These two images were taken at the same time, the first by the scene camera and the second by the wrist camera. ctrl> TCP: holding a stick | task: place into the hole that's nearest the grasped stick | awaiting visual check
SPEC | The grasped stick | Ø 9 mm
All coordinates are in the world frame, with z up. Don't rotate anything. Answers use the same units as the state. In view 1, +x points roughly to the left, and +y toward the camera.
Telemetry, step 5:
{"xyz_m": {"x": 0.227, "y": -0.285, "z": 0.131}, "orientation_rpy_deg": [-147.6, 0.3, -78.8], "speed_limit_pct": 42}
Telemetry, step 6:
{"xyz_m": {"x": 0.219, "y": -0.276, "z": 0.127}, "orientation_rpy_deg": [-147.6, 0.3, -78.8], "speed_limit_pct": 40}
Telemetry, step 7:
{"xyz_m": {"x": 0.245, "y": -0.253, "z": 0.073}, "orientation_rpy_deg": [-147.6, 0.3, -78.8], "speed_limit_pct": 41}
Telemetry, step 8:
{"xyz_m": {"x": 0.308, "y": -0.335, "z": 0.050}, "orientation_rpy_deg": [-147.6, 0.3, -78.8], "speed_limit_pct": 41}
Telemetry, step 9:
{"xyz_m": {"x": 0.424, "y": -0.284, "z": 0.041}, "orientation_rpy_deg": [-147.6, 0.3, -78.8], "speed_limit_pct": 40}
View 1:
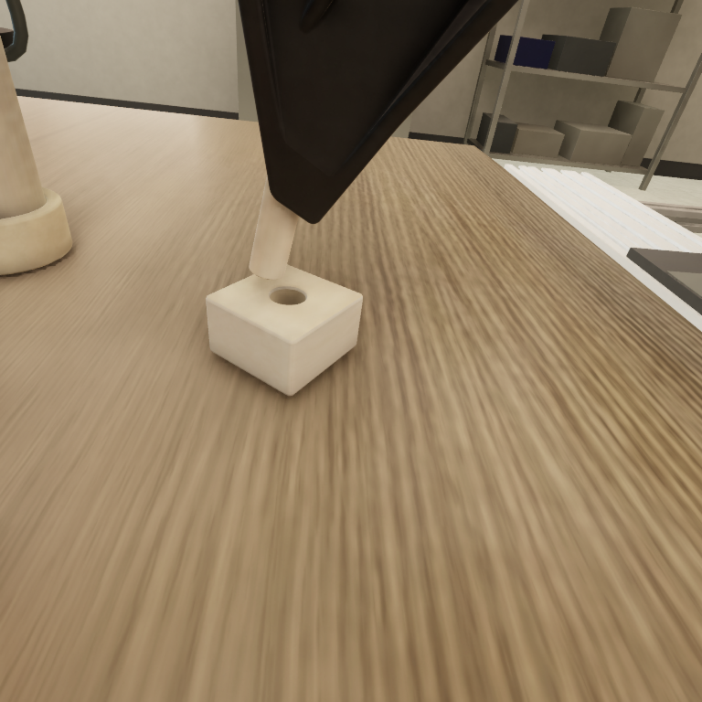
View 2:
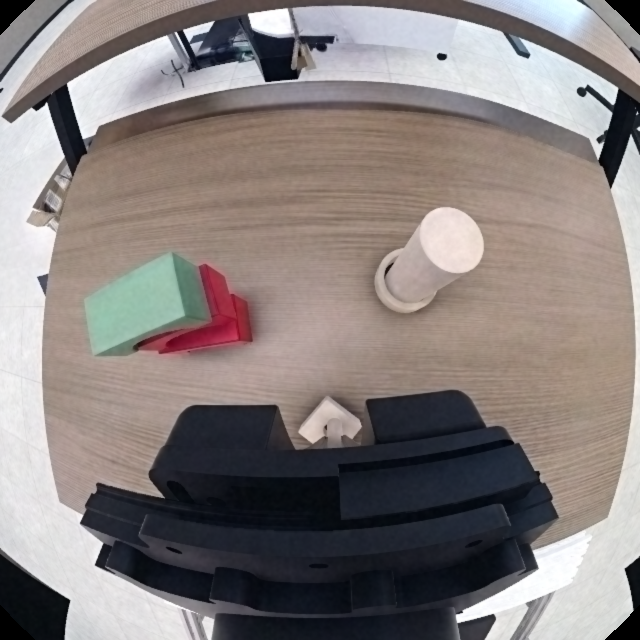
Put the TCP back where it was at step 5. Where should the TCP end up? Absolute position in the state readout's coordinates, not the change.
{"x": 0.227, "y": -0.285, "z": 0.131}

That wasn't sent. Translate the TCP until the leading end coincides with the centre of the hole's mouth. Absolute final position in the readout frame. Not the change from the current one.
{"x": 0.418, "y": -0.283, "z": 0.036}

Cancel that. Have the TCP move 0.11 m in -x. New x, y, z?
{"x": 0.314, "y": -0.284, "z": 0.041}

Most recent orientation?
[-147.6, 0.3, -78.8]
